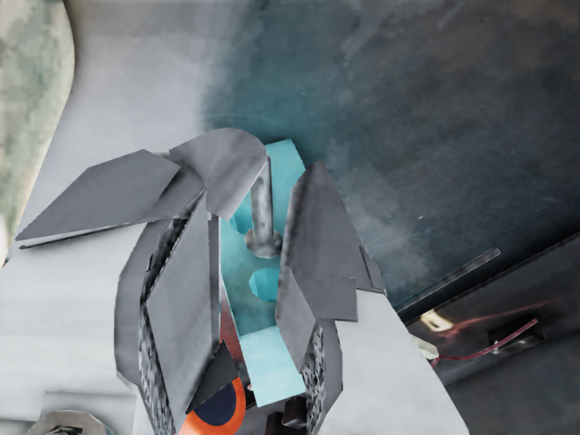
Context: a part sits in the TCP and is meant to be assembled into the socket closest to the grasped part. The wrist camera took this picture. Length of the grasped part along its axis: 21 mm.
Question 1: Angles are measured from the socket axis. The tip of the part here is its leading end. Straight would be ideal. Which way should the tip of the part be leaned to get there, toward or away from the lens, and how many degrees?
Away from the lens, 8°
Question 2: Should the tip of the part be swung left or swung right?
It should be swung right.
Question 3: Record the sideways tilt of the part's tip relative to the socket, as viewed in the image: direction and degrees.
Left, 4°
